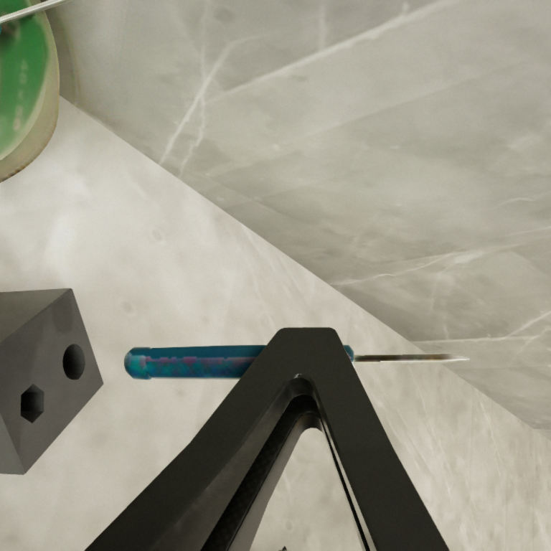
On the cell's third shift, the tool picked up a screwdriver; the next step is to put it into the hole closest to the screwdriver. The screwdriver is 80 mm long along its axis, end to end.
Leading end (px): [127, 363]
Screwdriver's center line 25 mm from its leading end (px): [225, 361]
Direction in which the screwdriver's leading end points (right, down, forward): [-0.98, 0.04, 0.20]
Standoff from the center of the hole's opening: 15.3 mm
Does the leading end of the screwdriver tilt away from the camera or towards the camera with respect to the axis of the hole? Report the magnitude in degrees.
5 degrees towards
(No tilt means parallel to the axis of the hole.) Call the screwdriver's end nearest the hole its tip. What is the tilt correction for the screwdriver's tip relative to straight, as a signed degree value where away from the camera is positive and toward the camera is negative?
+5°
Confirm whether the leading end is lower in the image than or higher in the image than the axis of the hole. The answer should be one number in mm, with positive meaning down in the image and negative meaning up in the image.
0.4
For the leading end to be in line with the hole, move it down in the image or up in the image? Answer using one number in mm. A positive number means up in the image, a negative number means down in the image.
0.4
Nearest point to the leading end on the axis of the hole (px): [127, 361]
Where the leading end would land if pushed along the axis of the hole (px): [73, 363]
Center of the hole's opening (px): [74, 362]
